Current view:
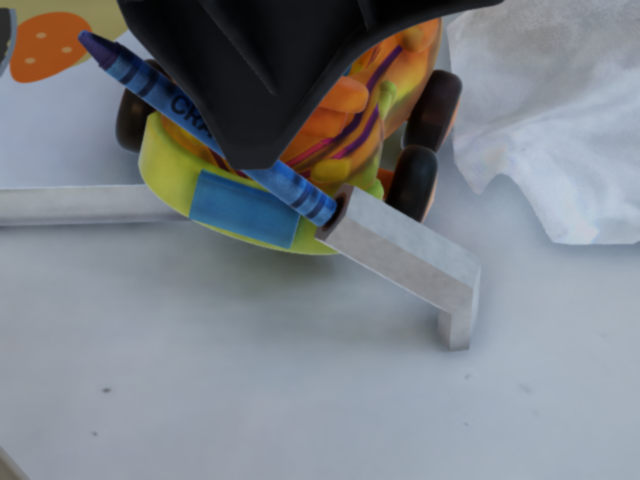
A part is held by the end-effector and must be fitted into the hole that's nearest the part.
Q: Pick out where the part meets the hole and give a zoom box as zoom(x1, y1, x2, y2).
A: zoom(230, 100, 390, 260)
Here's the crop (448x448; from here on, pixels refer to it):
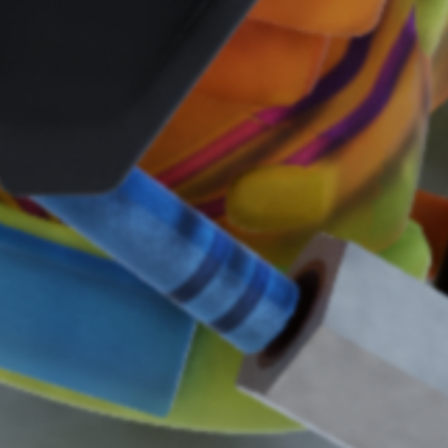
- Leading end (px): (272, 319)
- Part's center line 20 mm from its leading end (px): (121, 209)
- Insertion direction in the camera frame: [0.83, 0.46, 0.31]
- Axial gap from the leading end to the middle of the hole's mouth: 1.6 mm
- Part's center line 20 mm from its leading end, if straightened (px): (105, 225)
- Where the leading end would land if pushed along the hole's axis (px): (284, 327)
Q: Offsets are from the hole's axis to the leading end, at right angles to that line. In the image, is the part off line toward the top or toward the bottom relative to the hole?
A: Toward the bottom
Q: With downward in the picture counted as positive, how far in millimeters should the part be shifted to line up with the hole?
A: -1.5 mm
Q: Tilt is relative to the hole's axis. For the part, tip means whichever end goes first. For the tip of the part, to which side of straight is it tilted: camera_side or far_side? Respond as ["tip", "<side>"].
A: ["tip", "far_side"]
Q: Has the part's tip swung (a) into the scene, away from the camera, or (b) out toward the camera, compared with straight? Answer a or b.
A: a
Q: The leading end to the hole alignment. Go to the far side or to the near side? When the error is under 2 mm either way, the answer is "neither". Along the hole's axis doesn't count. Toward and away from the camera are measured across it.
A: neither
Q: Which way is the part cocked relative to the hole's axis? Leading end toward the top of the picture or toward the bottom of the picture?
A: Down
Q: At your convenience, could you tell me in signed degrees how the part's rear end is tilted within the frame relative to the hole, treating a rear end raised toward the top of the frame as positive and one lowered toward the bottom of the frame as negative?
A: +6°
